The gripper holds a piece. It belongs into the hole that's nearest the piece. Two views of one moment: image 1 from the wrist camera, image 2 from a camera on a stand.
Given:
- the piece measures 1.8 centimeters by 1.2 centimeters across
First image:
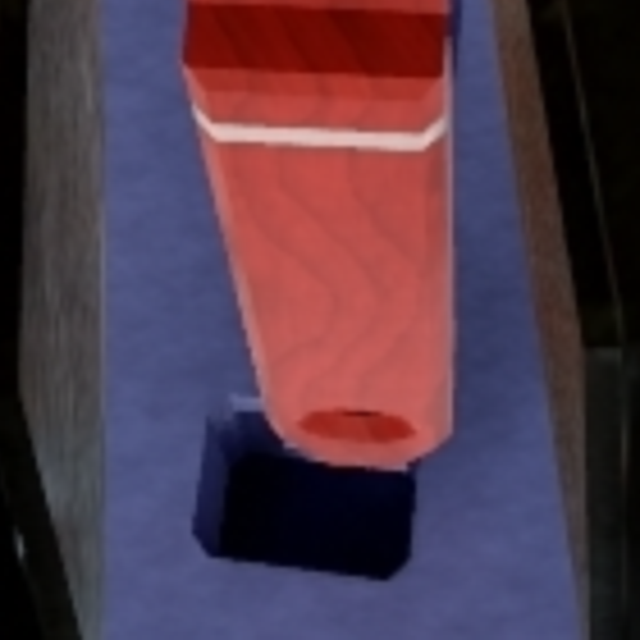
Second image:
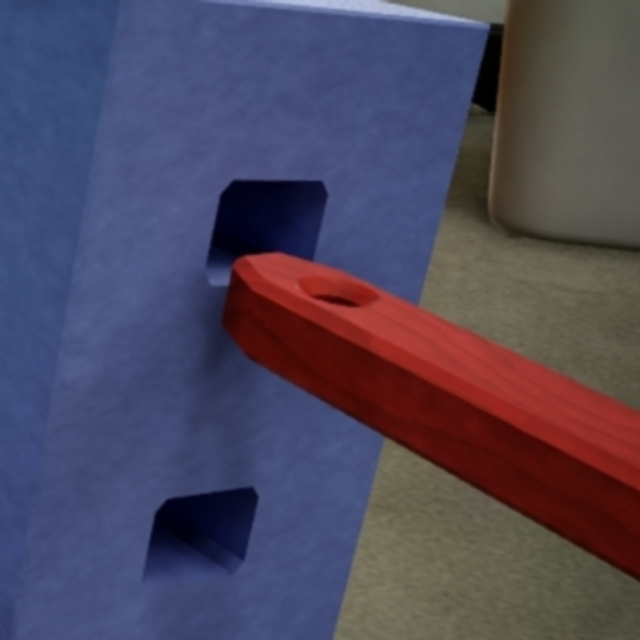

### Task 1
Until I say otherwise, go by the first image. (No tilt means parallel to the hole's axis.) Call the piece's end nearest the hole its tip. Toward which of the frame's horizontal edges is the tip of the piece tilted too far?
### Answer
Toward the bottom edge

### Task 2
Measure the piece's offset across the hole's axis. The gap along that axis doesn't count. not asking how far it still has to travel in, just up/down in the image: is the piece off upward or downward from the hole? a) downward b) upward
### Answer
b

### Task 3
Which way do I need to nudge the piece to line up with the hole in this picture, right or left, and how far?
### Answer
Left, 6 mm

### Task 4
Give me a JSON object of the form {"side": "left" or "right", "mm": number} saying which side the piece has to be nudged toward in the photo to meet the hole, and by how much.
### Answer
{"side": "left", "mm": 6}

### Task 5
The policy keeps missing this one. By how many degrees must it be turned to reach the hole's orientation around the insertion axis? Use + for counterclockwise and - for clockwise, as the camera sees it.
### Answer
-3°

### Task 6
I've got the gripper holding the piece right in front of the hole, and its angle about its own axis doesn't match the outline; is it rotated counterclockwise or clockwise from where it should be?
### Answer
It's rotated 3° counterclockwise from where it should be.

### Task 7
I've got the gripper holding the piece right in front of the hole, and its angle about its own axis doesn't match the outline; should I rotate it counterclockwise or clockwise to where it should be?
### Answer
Rotate it 3° clockwise.
